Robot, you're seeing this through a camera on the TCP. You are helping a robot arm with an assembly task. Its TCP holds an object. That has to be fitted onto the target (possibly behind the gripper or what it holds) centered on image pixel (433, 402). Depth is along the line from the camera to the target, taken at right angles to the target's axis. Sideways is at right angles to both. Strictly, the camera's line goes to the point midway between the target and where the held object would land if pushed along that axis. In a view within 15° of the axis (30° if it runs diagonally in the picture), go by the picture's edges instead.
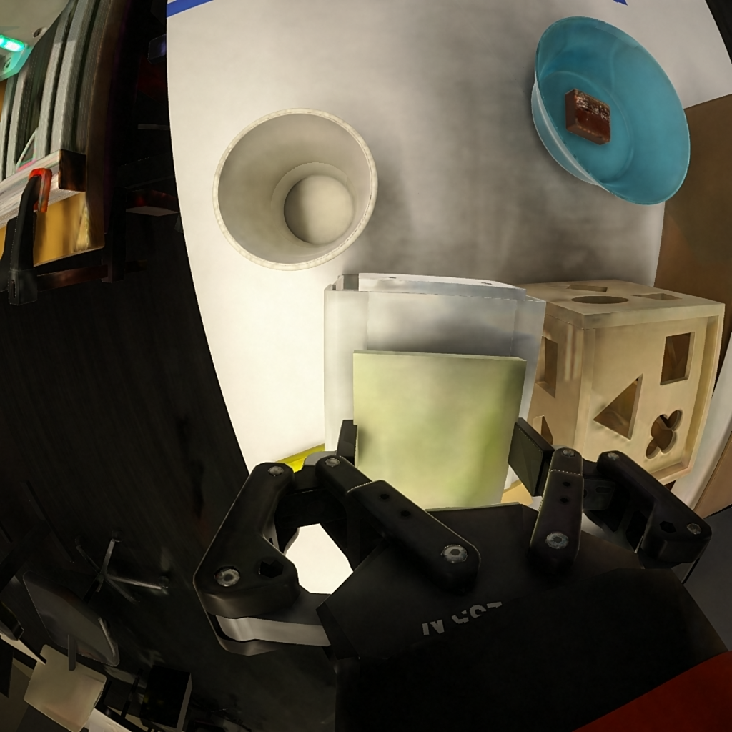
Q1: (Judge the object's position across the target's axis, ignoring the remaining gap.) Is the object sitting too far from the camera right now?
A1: Yes

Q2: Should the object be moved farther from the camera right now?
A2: No

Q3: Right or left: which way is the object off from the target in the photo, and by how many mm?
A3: Left, 6 mm

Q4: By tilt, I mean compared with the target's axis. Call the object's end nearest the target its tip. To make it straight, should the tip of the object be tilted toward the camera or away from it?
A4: The tip should be tilted 2° toward the camera.

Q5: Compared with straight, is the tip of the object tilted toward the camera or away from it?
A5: The tip is tilted 2° away from the camera.

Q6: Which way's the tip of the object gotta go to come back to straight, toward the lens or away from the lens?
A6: Toward
